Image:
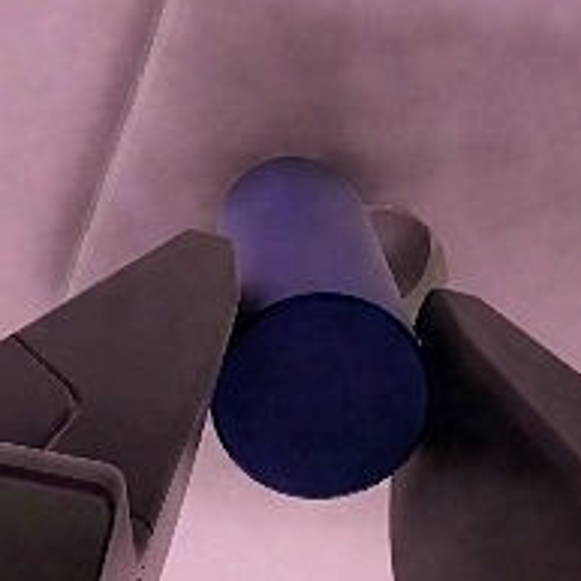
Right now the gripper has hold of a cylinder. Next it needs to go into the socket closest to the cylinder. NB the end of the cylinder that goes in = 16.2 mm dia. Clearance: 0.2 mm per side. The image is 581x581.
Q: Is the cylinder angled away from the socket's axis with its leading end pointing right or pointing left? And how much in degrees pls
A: 0 deg
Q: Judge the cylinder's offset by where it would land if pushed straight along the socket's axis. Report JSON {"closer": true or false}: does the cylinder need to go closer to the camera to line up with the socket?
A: {"closer": false}
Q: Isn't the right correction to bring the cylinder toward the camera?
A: No
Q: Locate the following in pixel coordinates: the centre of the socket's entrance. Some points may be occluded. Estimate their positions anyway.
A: (372, 279)
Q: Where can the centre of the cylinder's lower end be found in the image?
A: (292, 229)
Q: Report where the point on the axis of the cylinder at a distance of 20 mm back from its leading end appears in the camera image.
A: (300, 281)
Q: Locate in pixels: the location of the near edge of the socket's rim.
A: (356, 207)
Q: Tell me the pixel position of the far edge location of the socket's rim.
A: (389, 347)
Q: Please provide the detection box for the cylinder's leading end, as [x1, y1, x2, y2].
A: [217, 155, 366, 300]
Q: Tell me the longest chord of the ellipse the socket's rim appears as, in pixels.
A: 150
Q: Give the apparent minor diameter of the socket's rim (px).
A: 142
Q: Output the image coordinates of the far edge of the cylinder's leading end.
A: (310, 298)
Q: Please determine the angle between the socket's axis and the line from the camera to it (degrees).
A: 17
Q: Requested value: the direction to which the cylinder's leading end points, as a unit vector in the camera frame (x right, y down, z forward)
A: [-0.07, -0.35, 0.94]
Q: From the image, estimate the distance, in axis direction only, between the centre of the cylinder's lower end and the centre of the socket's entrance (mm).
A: 2.3
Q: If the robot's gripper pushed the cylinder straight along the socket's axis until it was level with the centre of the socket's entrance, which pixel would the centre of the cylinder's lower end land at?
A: (291, 224)
